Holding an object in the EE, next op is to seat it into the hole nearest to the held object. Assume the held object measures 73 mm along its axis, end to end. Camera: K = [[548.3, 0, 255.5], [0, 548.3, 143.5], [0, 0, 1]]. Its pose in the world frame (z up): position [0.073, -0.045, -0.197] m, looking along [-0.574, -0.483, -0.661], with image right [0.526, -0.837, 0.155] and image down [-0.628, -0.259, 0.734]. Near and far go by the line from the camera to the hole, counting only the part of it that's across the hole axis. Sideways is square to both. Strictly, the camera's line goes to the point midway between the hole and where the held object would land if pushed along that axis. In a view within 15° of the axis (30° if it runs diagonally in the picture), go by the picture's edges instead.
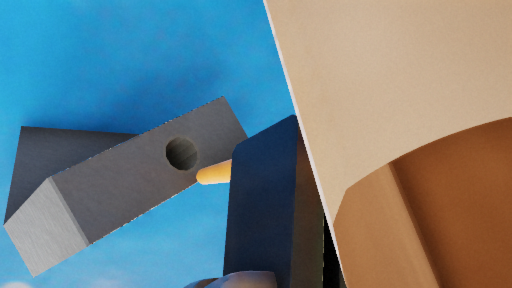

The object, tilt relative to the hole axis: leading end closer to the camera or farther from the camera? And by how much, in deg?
farther, 5 degrees
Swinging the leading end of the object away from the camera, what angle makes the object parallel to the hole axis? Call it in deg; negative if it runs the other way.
-5
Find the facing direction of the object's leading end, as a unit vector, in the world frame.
[-0.86, 0.04, -0.51]
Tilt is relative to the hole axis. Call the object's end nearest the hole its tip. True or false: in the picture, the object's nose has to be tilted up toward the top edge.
False
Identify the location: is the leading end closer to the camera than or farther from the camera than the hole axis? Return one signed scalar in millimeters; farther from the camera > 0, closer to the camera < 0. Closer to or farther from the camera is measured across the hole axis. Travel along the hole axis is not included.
0.8
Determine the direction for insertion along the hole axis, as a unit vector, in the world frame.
[-0.93, 0.00, -0.36]
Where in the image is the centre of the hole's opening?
[181, 153]
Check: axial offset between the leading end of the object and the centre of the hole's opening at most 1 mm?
yes
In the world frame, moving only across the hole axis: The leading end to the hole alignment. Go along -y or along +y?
+y
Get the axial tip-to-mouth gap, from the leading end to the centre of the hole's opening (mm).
0.9 mm
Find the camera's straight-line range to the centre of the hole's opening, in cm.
14.0 cm
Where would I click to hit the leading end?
[202, 176]
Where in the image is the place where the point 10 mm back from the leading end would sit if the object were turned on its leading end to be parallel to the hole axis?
[221, 165]
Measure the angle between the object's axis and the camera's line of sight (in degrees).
30 degrees
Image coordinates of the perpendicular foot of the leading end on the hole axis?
[183, 152]
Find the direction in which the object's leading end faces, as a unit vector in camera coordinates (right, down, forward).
[-0.56, 0.15, 0.81]
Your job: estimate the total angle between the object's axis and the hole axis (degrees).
10 degrees
